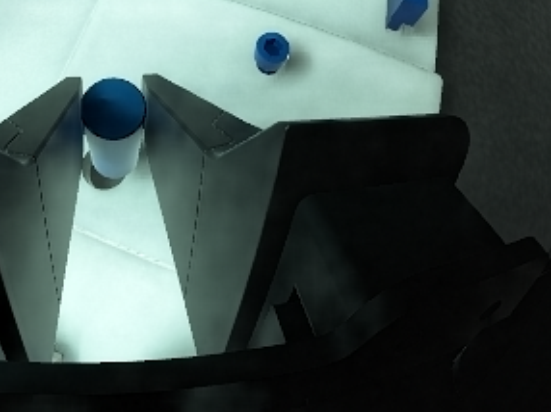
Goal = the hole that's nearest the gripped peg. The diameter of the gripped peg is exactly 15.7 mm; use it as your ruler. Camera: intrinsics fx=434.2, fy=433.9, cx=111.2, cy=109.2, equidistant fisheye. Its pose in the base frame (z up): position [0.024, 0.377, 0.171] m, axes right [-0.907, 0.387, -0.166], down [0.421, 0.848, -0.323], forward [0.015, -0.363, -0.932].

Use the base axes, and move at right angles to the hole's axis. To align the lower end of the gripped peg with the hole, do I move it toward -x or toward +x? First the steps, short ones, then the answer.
Move to the right ≈ -5.1 mm, along [-0.92, 0.39, 0.00]
Move toward the bottom of the picture ≈ 1.8 mm, along [0.39, 0.92, 0.00]
x: -5.1 × -0.92 + 1.8 × 0.39 = 5.4 mm
=> +x
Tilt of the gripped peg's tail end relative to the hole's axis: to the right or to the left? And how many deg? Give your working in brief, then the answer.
Lower end at (114, 156)
30 mm back along its center line: (113, 130)
If it were straight, that would be at (97, 132)
The difference has a component of 16.2 px to the right
At about 3.57 px/mm, that's 16.2 / 3.57 = 4.5 mm
Its tail end leans asin(4.5 / 30) = 9° that way, so its lower end points to the left
=> Right, 9 degrees
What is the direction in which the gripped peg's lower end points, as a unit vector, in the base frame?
[0.14, -0.05, -0.99]
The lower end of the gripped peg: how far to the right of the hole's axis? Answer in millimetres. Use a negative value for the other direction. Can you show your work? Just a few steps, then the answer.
Lower end at (114, 156), hole at (104, 166)
Gap along the axis ≈ 7.9 mm
Pushed straight in, it lands at (118, 161)
Its miss has a component of 13.9 px to the right
Scale that way ≈ 2.74 px/mm
Offset = 13.9 / 2.74 = 5.1 mm
=> 5.1
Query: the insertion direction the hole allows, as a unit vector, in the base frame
[0.00, 0.00, -1.00]
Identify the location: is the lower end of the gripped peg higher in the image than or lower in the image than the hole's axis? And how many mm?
Higher, 1.8 mm
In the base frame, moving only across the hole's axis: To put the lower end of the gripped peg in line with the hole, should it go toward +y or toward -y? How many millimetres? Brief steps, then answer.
Move to the right ≈ -5.1 mm, along [-0.92, 0.39, 0.00]
Move toward the bottom of the picture ≈ 1.8 mm, along [0.39, 0.92, 0.00]
y: -5.1 × 0.39 + 1.8 × 0.92 = -0.3 mm
=> -y, 0.3 mm
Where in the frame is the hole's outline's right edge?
(127, 165)
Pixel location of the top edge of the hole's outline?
(104, 143)
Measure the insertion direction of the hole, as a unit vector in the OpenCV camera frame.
[0.17, 0.32, 0.93]
